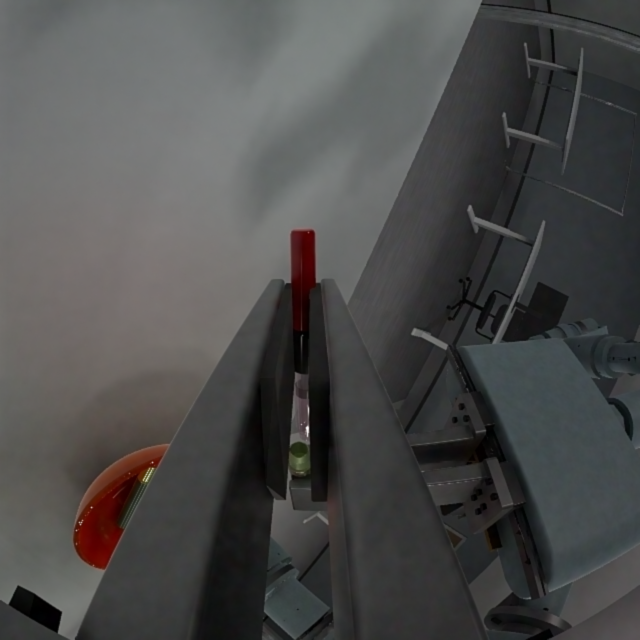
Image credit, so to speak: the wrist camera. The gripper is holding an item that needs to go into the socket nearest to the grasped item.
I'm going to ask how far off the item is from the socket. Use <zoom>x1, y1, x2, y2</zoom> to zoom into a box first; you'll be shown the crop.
<zoom>230, 360, 370, 500</zoom>
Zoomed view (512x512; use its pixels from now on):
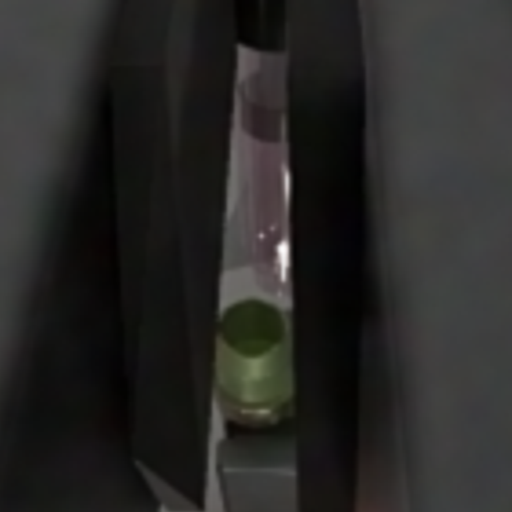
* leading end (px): (282, 275)
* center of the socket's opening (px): (252, 327)
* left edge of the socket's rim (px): (219, 328)
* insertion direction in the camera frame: [-0.01, 0.80, 0.60]
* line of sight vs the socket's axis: 30°
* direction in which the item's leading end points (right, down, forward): [0.00, 0.90, 0.43]
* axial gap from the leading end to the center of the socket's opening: 17 mm
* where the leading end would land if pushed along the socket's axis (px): (284, 356)
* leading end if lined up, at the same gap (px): (245, 244)
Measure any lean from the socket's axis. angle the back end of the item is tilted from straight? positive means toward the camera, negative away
-12°
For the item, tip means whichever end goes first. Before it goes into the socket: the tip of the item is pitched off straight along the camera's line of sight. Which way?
Toward the lens
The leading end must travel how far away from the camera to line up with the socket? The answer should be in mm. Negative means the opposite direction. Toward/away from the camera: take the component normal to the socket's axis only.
4
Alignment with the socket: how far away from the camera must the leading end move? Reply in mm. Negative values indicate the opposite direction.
4
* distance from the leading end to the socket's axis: 5 mm
